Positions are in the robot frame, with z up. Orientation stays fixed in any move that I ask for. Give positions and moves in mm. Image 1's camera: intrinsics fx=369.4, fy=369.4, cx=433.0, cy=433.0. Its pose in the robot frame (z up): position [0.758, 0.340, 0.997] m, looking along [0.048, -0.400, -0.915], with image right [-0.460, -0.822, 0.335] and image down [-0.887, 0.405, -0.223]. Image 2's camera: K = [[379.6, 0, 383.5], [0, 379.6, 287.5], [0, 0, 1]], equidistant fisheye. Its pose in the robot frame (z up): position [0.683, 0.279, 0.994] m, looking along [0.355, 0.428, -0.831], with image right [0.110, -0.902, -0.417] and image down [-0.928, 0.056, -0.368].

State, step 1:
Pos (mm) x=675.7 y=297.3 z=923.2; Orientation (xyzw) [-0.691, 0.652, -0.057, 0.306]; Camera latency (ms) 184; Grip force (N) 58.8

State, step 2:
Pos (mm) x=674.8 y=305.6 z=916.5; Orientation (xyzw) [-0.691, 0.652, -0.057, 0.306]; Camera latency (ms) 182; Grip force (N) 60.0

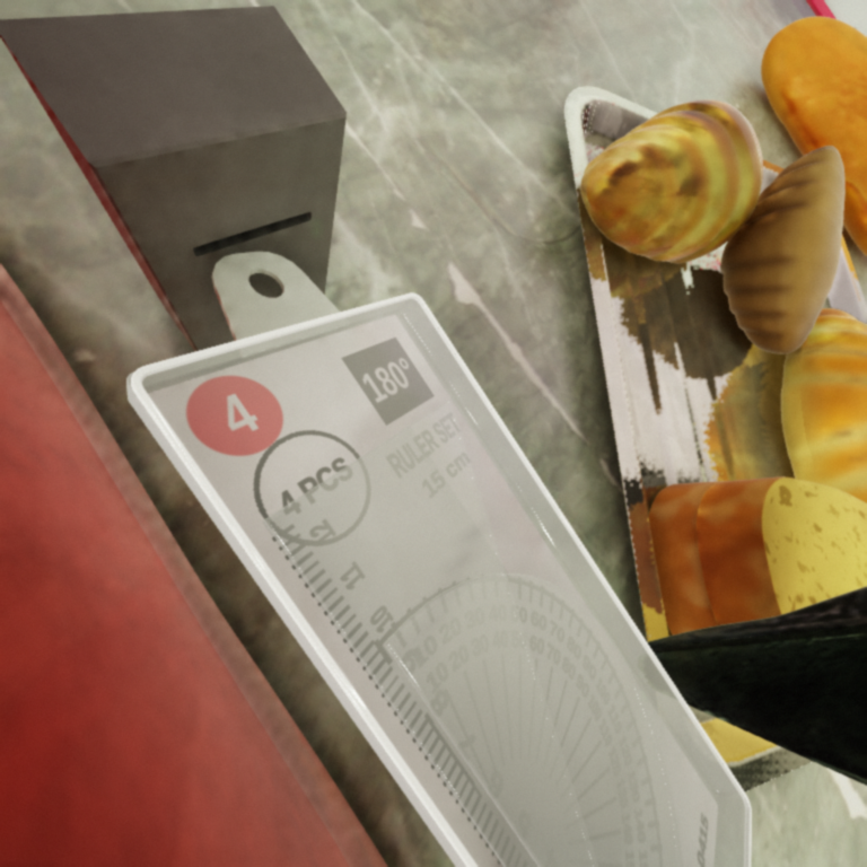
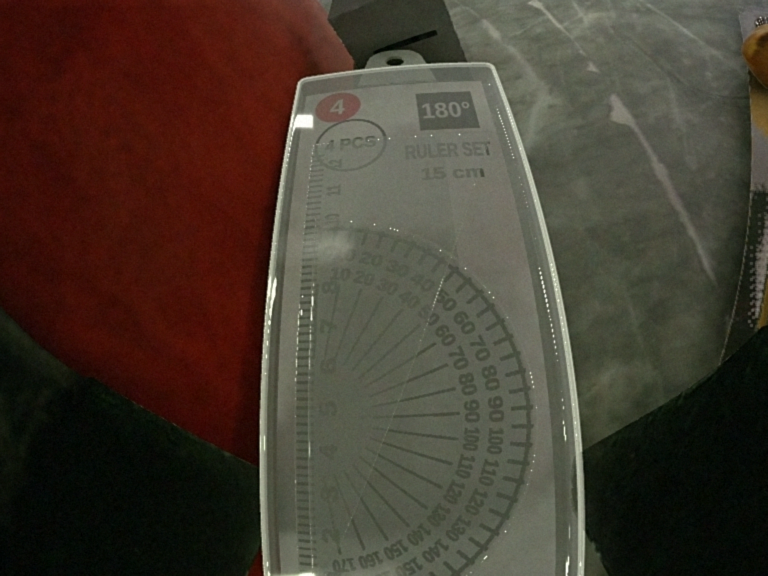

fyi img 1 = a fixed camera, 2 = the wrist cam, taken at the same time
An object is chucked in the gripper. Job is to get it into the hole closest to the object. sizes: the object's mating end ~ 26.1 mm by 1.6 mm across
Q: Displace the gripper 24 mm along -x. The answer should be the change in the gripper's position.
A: x=-24.0 y=0.0 z=0.0

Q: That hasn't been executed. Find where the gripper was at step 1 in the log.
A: x=675.7 y=297.3 z=923.2

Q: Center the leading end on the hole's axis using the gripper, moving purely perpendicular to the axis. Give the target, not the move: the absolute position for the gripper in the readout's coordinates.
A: x=675.4 y=300.9 z=917.0
